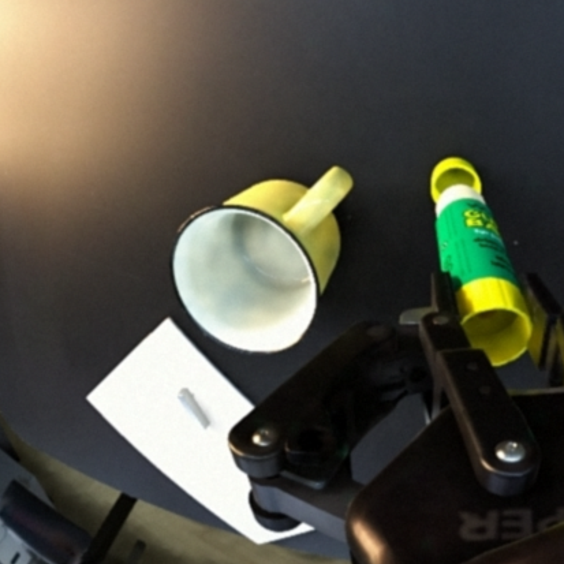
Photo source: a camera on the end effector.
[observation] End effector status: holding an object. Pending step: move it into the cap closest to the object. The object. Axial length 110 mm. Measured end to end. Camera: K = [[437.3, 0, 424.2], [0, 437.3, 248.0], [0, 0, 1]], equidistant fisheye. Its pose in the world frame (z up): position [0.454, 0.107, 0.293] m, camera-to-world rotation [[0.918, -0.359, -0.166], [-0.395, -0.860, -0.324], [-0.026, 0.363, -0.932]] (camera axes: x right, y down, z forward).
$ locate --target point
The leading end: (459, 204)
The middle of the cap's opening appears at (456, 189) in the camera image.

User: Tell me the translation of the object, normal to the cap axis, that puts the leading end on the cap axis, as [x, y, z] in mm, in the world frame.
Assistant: [0.2, 2.9, 0.0]
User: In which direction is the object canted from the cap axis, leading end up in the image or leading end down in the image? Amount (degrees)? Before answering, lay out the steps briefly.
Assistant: Leading end at (459, 204)
50 mm back along its center line: (471, 250)
If it were straight, that would be at (465, 234)
The difference has a component of 17.0 px down in the image
At about 2.04 px/mm, that's 17.0 / 2.04 = 8.3 mm
Its rear end leans asin(8.3 / 50) = 10° that way, so its leading end points up in the image
Final answer: 10° up
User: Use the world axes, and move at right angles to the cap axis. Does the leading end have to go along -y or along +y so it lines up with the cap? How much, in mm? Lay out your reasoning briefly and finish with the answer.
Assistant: Move right ≈ -1.0 mm, along [0.92, -0.39, 0.00]
Move down in the image ≈ -2.7 mm, along [-0.39, -0.92, 0.00]
y: -1.0 × -0.39 + -2.7 × -0.92 = 2.9 mm
Final answer: 2.9 mm +y
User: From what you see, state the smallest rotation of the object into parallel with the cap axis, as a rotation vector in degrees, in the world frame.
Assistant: [-10, 0, 0]
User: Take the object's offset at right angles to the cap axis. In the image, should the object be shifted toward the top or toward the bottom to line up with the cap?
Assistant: Toward the top
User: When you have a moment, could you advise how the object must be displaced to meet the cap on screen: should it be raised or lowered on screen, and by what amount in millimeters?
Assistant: Raised, 2.7 mm
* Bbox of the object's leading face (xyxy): [437, 184, 481, 224]
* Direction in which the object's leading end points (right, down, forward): [-0.04, -0.51, 0.86]
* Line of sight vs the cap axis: 14°
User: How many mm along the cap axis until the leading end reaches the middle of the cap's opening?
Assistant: Can't tell exactly from nearly end-on: probably 6 to 35 mm. A look from the side would settle it.
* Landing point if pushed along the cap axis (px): (457, 193)
